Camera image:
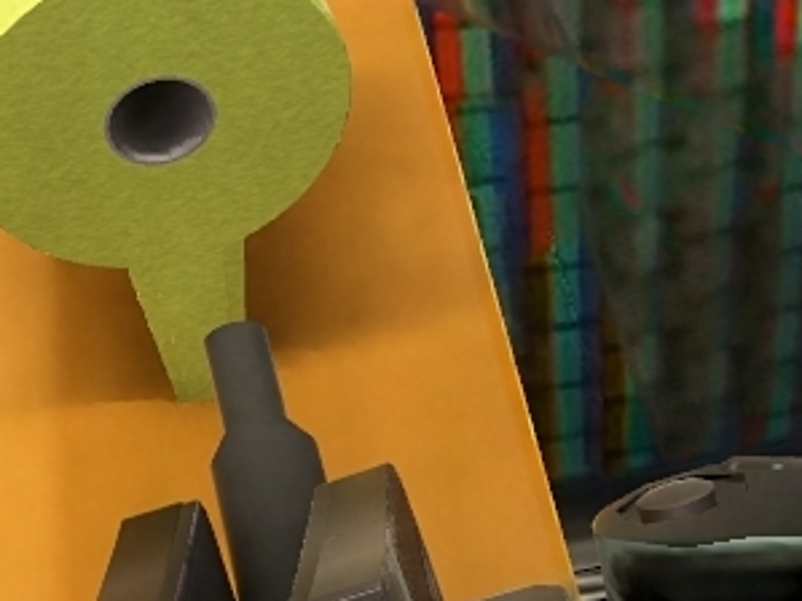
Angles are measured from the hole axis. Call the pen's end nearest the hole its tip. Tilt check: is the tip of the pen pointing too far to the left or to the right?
right
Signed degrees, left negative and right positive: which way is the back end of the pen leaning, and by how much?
-4°
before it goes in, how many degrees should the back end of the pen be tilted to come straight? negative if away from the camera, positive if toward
+12°
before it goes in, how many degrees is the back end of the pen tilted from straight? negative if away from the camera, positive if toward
-12°
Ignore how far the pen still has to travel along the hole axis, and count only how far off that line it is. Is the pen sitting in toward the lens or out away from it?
in
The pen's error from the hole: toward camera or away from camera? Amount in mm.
Toward camera, 2.5 mm.
